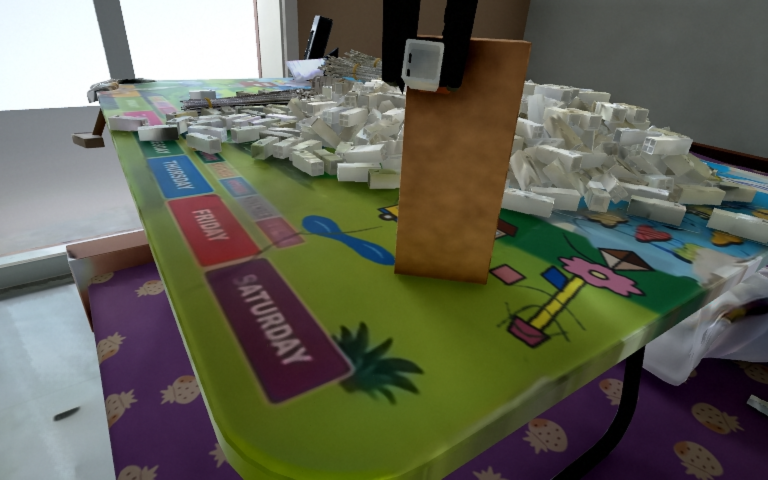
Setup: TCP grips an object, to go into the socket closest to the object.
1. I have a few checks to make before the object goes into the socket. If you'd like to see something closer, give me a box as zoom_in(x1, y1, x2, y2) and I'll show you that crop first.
zoom_in(380, 20, 480, 120)
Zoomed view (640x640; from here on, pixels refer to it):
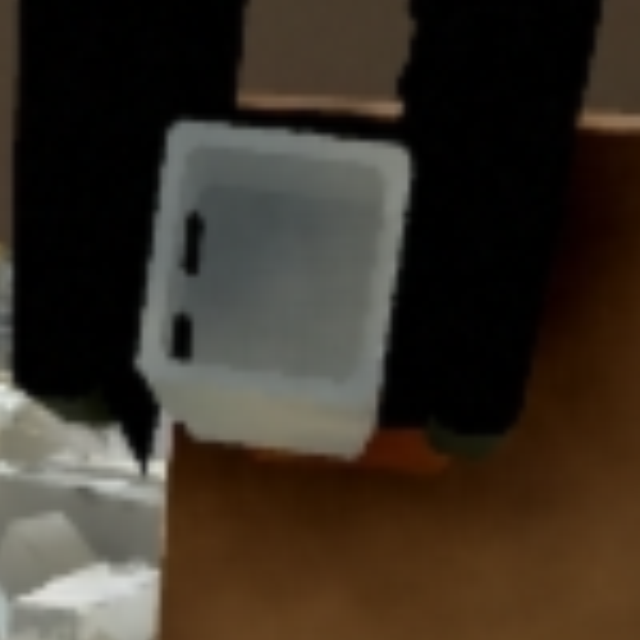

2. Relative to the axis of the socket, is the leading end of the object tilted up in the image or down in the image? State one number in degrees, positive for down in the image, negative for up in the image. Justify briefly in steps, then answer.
Leading end at (287, 353)
20 mm back along its center line: (276, 288)
If it were straight, that would be at (255, 405)
The difference has a component of 116.6 px up in the image
At about 25.56 px/mm, that's 116.6 / 25.56 = 4.6 mm
Its rear end leans asin(4.6 / 20) = 13° that way, so its leading end points down in the image
=> +13

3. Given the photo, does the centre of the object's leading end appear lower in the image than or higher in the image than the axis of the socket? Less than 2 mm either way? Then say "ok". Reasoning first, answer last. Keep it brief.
Leading end at (287, 353), socket at (356, 358)
Gap along the axis ≈ 3.0 mm
Pushed straight in, it lands at (291, 347)
Its miss has a component of 10.3 px up in the image
Scale that way ≈ 21.56 px/mm
Offset = 10.3 / 21.56 = 0.5 mm
=> ok

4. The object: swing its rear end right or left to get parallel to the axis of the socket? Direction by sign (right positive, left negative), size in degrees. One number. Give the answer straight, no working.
-2
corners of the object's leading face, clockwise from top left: (211, 246), (392, 268), (363, 459), (185, 437)
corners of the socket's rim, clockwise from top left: (262, 240), (472, 253), (447, 473), (244, 459)
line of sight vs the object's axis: 7°
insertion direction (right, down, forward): [0.15, -0.45, 0.88]
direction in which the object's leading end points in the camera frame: [0.12, -0.24, 0.96]
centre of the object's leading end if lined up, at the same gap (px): (353, 365)
